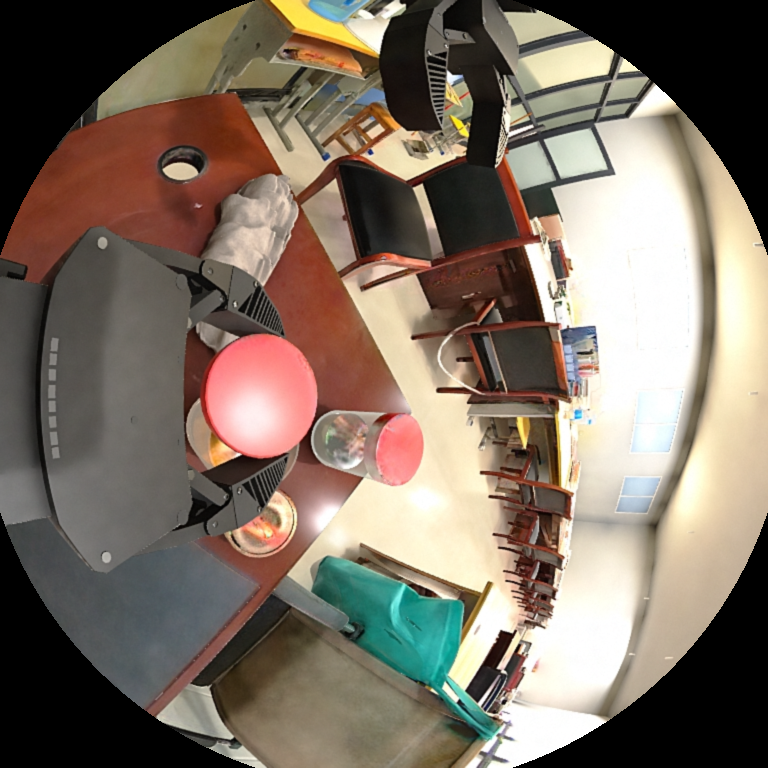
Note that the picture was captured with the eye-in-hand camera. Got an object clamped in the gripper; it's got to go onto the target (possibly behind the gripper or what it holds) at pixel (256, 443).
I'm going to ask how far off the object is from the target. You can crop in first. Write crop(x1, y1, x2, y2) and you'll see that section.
crop(120, 270, 420, 570)
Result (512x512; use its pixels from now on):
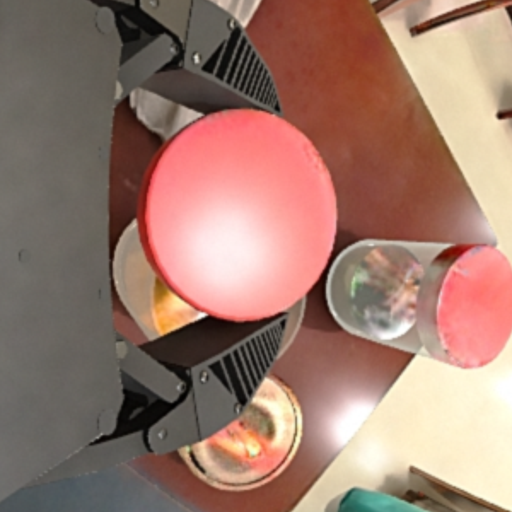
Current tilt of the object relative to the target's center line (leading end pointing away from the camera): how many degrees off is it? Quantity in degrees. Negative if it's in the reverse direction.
0
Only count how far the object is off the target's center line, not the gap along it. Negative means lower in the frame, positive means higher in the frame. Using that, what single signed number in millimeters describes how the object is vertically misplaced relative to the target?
+29.5 mm
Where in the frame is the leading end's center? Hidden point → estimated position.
[233, 214]
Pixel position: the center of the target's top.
[232, 296]
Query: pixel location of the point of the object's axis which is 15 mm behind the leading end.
[248, 214]
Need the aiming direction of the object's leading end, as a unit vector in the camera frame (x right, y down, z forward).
[-0.72, 0.03, 0.69]
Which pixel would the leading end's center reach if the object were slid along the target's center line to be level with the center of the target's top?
[229, 214]
